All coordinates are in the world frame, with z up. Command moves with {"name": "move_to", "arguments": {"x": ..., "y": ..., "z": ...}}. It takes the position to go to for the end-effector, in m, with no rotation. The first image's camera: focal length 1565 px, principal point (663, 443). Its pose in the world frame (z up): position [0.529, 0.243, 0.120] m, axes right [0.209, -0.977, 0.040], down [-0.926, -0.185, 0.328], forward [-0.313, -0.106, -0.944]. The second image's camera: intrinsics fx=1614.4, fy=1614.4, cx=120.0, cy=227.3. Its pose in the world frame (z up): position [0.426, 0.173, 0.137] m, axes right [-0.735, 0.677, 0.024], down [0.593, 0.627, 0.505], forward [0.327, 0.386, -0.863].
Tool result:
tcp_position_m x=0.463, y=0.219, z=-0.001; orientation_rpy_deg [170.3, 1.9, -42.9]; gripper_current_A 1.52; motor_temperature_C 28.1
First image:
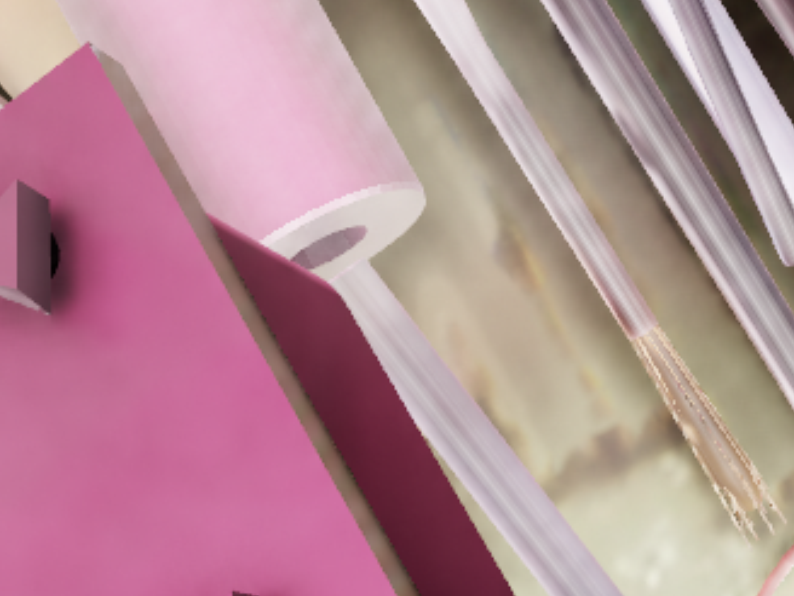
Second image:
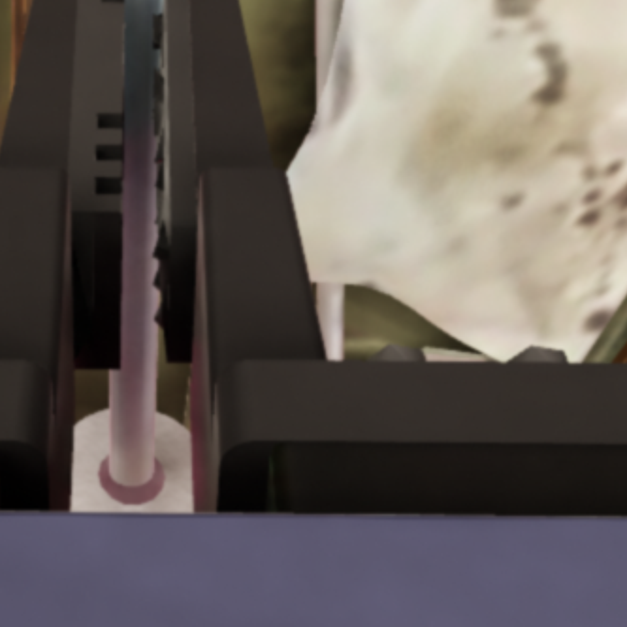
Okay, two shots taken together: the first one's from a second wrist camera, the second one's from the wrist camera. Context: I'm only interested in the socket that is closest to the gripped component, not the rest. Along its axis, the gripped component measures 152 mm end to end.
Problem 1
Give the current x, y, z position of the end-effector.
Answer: x=0.463, y=0.219, z=-0.001

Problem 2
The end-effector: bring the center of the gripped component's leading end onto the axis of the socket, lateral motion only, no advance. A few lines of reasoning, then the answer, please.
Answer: Now at x=0.463, y=0.219, z=-0.001
Move by x=0.000, y=0.000, z=-0.001
x: 0.463 + 0.000 = 0.463
y: 0.219 + 0.000 = 0.219
z: -0.001 - 0.001 = -0.002
=> {"name": "move_to", "arguments": {"x": 0.463, "y": 0.219, "z": -0.002}}

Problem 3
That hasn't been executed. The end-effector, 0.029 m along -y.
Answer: {"name": "move_to", "arguments": {"x": 0.463, "y": 0.190, "z": -0.001}}
